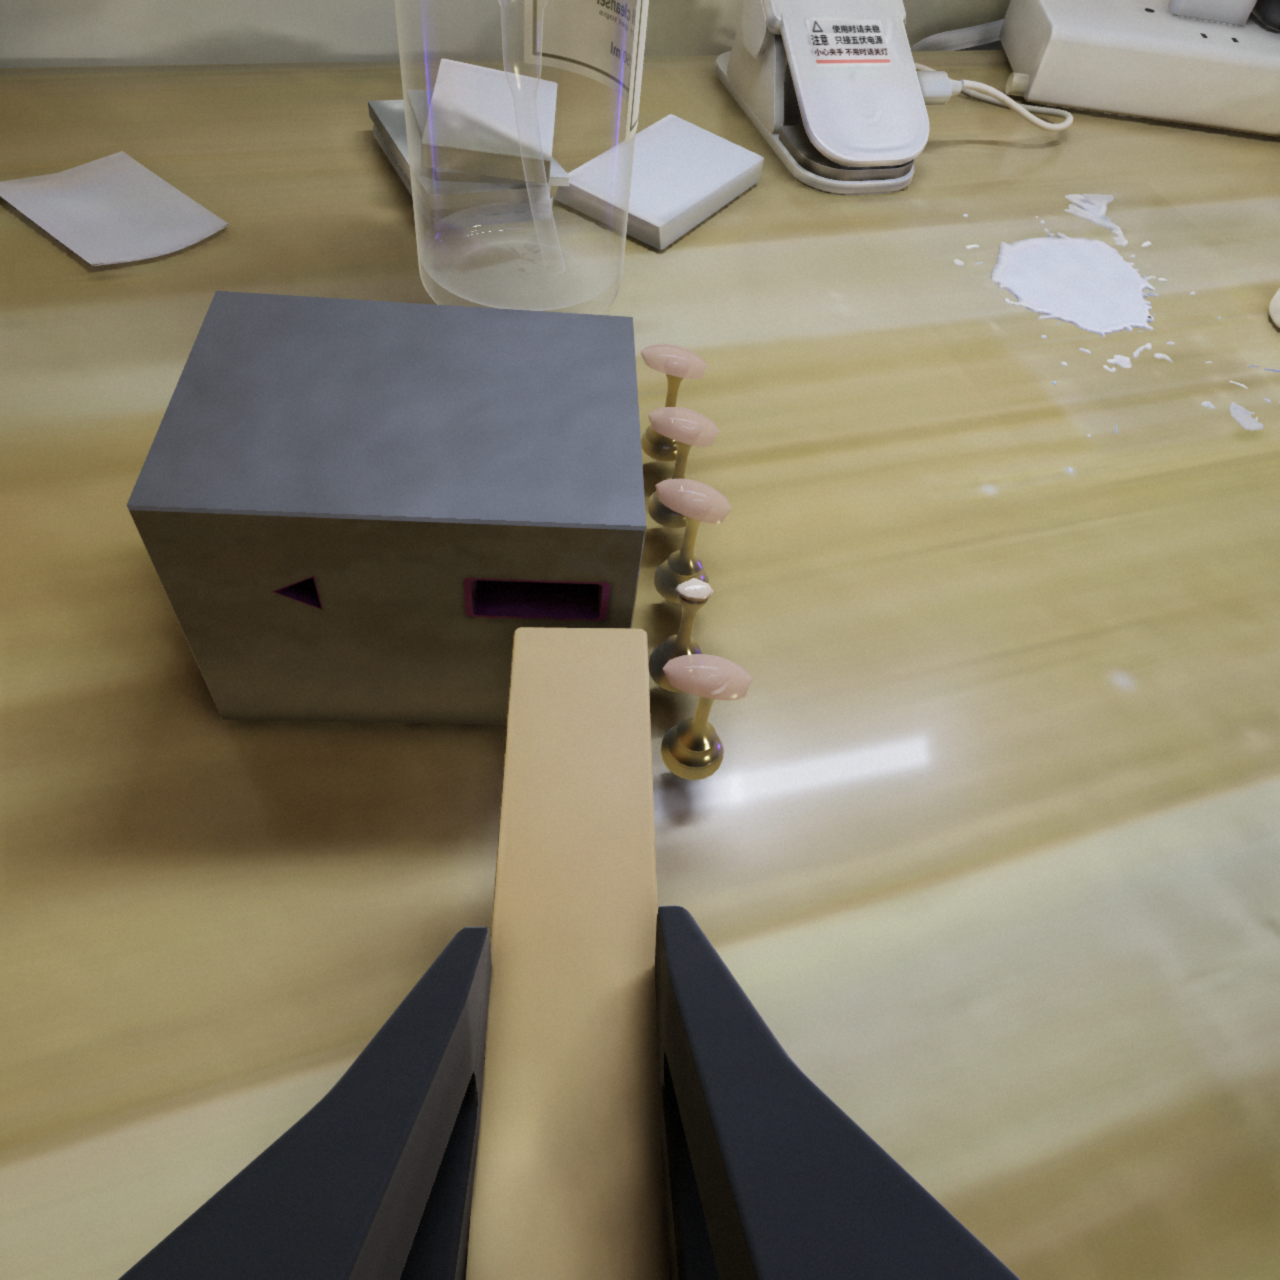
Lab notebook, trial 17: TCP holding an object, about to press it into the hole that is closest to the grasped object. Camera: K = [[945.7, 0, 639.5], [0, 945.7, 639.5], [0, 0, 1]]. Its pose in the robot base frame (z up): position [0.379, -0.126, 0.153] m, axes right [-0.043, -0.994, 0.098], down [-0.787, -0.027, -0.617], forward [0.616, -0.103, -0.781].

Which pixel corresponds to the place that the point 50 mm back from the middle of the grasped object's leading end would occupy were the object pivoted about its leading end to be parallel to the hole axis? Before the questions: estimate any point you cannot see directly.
x=582, y=978
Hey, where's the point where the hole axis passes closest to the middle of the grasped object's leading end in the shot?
x=535, y=658
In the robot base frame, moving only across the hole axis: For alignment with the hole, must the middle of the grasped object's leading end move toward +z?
no
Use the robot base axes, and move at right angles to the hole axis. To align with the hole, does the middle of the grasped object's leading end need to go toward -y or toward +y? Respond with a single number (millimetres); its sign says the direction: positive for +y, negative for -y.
7
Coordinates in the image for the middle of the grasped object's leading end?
x=580, y=642
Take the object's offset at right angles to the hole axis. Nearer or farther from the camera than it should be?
nearer
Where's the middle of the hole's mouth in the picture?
x=537, y=600
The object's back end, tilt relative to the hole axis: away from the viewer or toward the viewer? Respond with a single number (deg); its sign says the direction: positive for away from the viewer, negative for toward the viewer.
-1
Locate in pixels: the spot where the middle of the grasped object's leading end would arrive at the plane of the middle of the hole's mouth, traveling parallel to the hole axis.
x=580, y=583
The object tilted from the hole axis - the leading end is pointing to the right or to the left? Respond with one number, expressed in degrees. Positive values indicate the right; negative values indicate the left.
1
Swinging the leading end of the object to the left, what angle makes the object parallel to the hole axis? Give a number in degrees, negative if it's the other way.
1
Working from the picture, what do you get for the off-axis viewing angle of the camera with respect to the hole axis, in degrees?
50°
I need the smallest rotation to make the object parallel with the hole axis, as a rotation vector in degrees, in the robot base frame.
[0, -1, 1]
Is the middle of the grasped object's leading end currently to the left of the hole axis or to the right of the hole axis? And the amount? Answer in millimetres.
right, 7 mm
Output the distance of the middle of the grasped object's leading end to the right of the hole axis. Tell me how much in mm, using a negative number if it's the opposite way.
7
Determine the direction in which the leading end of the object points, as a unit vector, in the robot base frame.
[1.00, -0.02, -0.01]
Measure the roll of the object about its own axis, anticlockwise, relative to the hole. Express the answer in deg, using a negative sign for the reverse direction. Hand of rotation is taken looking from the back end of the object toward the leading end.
3
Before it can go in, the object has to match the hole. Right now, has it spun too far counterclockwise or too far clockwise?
counterclockwise
